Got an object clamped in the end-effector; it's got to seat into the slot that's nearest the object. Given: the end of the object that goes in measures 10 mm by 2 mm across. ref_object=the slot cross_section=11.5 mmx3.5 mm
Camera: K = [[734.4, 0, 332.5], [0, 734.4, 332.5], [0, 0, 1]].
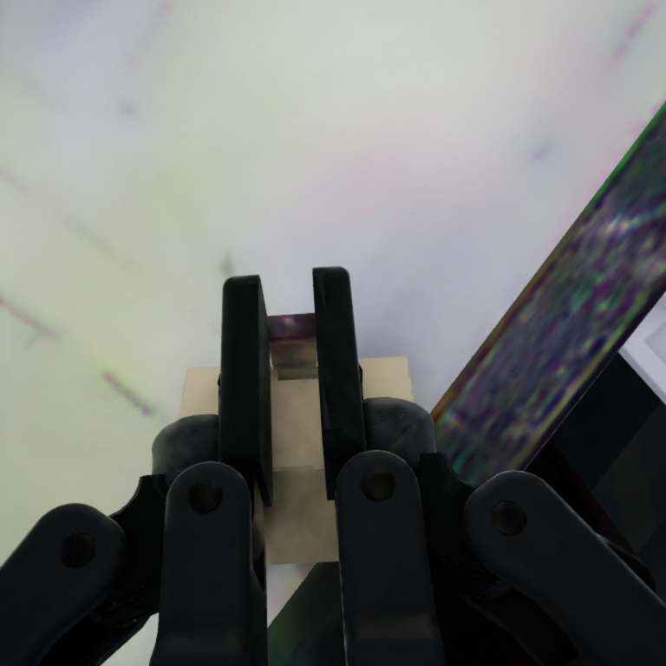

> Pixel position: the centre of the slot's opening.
[302, 374]
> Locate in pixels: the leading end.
[294, 365]
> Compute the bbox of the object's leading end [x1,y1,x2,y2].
[272, 360, 317, 371]
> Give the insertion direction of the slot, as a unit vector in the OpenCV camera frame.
[0.04, 0.79, 0.61]
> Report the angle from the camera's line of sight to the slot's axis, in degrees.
49
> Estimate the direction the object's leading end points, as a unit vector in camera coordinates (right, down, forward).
[-0.01, 0.47, 0.88]
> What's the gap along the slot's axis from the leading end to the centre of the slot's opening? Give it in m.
0.001 m
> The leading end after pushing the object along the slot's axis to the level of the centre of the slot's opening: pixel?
[295, 368]
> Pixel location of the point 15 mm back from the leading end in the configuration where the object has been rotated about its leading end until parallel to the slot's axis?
[289, 311]
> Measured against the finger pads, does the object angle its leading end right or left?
Left
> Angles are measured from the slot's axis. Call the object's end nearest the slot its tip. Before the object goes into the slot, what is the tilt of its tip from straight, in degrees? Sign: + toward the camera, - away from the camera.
-24°
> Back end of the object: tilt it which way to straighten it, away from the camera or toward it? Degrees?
Away from the camera, 24°
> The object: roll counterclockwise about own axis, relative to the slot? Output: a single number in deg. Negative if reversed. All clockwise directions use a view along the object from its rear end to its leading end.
3
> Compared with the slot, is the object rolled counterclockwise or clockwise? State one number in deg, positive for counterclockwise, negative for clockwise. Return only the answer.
3
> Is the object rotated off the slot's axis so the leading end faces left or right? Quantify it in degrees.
0°
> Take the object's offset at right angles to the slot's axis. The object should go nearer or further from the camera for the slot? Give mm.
Nearer, 2 mm.
